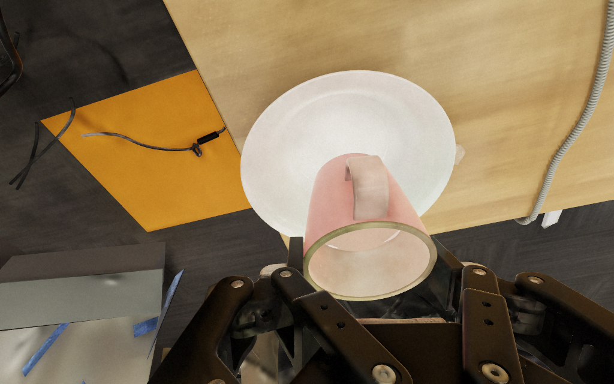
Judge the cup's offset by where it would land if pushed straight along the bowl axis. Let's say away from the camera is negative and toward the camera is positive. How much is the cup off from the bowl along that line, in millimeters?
+14.3 mm

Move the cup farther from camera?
Yes

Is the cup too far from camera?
No
